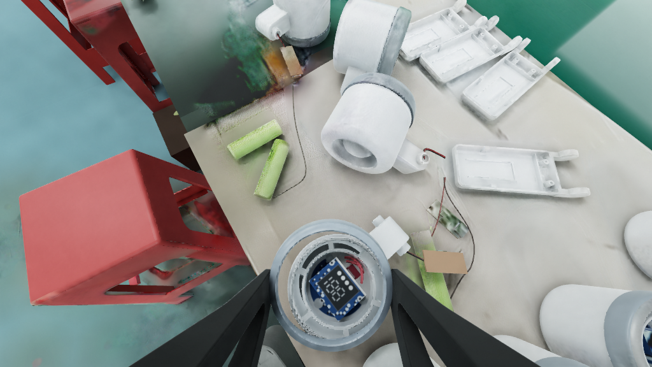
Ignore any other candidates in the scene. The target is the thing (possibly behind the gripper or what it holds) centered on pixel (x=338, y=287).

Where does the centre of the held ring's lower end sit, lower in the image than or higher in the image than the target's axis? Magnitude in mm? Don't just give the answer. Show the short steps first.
Leading end at [330, 278], target at [338, 287]
Gap along the axis ≈ 8.8 mm
Pushed straight on, it lands at [330, 277]
Its miss has a component of 9.9 px up in the image
Scale that way ≈ 2.02 px/mm
Offset = 9.9 / 2.02 = 4.9 mm
So: 4.9 mm higher
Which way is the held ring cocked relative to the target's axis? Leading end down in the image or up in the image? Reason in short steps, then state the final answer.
Leading end at [330, 278]
10 mm back along its center line: [330, 285]
If it were straight, that would be at [330, 280]
The difference has a component of 5.1 px down in the image
At about 2.36 px/mm, that's 5.1 / 2.36 = 2.2 mm
Its back end leans asin(2.2 / 10) = 13° that way, so its leading end points up in the image
So: Up
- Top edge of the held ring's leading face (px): [330, 218]
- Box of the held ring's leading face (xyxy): [271, 218, 389, 342]
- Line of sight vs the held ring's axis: 17°
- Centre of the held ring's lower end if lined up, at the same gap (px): [340, 289]
